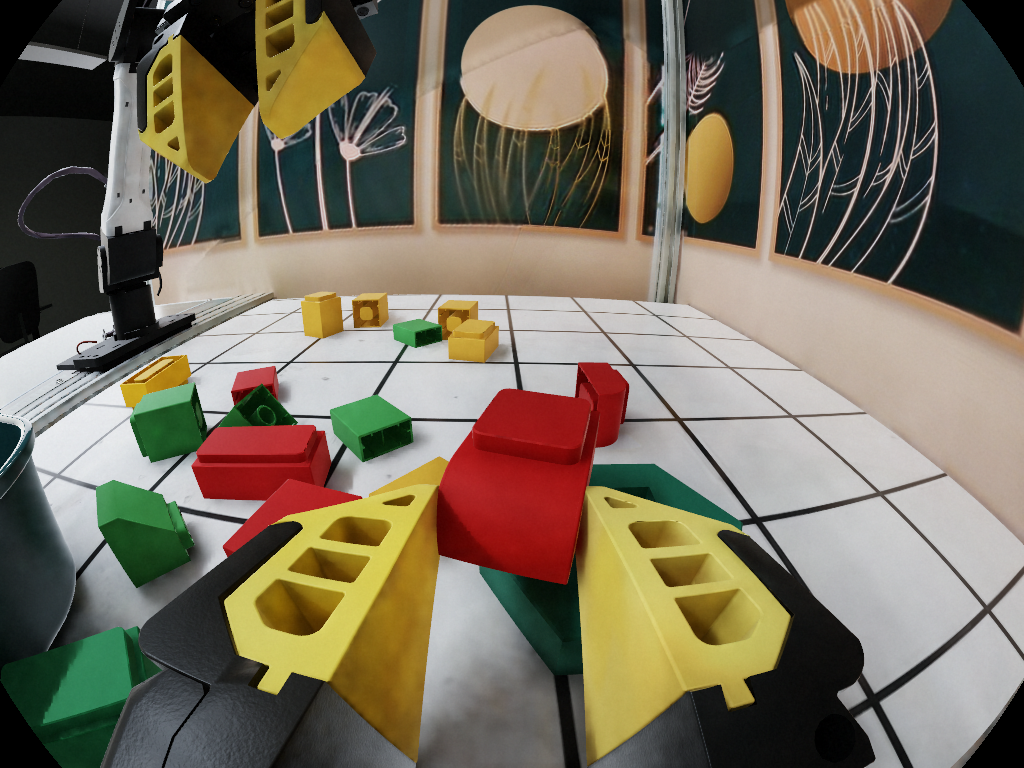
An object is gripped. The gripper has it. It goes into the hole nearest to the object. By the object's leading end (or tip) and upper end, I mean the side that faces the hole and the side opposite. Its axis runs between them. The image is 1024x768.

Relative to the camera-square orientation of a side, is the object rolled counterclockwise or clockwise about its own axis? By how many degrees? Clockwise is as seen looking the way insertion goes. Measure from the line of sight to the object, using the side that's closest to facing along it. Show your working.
Across its leading end, its midline runs from [468, 493] to [582, 516]
Square to the camera, that would run from [465, 501] to [583, 507]
So it's rolled about 12° clockwise
So: 12° clockwise
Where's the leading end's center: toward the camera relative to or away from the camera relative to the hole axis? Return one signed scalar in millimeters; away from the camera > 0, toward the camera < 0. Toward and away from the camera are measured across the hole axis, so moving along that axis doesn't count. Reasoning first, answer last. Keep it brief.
Leading end at [524, 505], hole at [622, 531]
Gap along the axis ≈ 22.1 mm
Pushed straight in, it lands at [520, 560]
Its miss has a component of 43.9 px toward the camera
Scale that way ≈ 2.19 px/mm
Offset = 43.9 / 2.19 = 20.0 mm
So: -20.0
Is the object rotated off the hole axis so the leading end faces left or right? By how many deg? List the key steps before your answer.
Leading end at [524, 505]
20 mm back along its center line: [527, 443]
If it were straight, that would be at [527, 442]
The difference has a component of 0.1 px right
At about 4.07 px/mm, that's 0.1 / 4.07 = 0.0 mm
Its upper end leans asin(0.0 / 20) = 0° that way
So: 0°
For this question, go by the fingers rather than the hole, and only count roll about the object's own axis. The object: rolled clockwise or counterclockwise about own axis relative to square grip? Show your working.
Across its leading end, its midline runs from [468, 493] to [582, 516]
Square in the fingers, that would run from [465, 503] to [582, 505]
So it's rolled about 15° clockwise
So: clockwise
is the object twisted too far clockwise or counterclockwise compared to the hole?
clockwise
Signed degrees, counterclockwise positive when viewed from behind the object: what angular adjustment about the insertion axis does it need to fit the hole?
+16
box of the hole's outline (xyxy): [566, 486, 689, 590]
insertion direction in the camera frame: [-0.03, 0.92, 0.39]
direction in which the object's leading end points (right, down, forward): [-0.02, 0.91, 0.41]
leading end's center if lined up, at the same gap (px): [635, 478]
